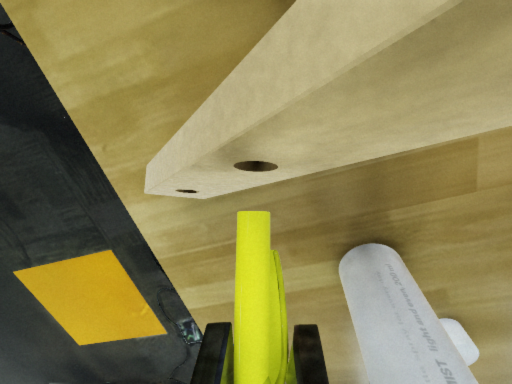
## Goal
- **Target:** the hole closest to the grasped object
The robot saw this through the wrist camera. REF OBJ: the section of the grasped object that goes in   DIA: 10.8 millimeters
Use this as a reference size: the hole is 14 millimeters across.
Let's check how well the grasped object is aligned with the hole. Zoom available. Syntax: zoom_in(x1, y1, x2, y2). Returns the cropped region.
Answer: zoom_in(160, 100, 420, 360)
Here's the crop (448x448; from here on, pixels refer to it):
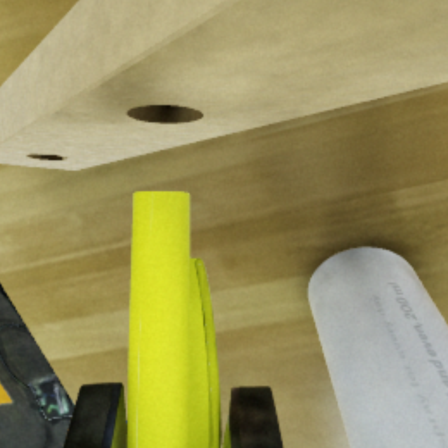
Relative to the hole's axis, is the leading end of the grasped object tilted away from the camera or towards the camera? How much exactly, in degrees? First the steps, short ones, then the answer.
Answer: Leading end at [161, 192]
30 mm back along its center line: [160, 359]
If it were straight, that would be at [156, 359]
The difference has a component of 0.7 px away from the camera
At about 1.64 px/mm, that's 0.7 / 1.64 = 0.4 mm
Its rear end leans asin(0.4 / 30) = 1° that way, so its leading end points towards the camera
=> towards, 1 degree
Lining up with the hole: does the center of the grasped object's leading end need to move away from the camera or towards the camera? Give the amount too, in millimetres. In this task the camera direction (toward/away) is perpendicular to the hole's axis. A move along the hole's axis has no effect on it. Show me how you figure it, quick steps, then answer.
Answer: Leading end at [161, 192], hole at [165, 115]
Gap along the axis ≈ 13.8 mm
Pushed straight in, it lands at [163, 120]
Its miss has a component of 5.9 px away from the camera
Scale that way ≈ 1.24 px/mm
Offset = 5.9 / 1.24 = 4.8 mm
=> towards, 4.8 mm
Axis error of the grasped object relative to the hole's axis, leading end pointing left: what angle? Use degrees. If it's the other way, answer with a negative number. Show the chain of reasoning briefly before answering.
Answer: Leading end at [161, 192]
30 mm back along its center line: [160, 359]
If it were straight, that would be at [156, 359]
The difference has a component of 4.1 px right
At about 5.56 px/mm, that's 4.1 / 5.56 = 0.7 mm
Its rear end leans asin(0.7 / 30) = 1° that way, so its leading end points left
=> 1
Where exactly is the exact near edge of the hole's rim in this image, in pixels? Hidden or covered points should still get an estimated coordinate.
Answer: [165, 104]
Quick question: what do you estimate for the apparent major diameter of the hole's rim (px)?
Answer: 76 px
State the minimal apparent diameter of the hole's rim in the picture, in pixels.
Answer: 19 px
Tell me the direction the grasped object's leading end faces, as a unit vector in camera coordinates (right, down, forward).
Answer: [0.00, -0.99, 0.13]
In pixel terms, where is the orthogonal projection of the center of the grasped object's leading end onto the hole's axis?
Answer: [162, 190]
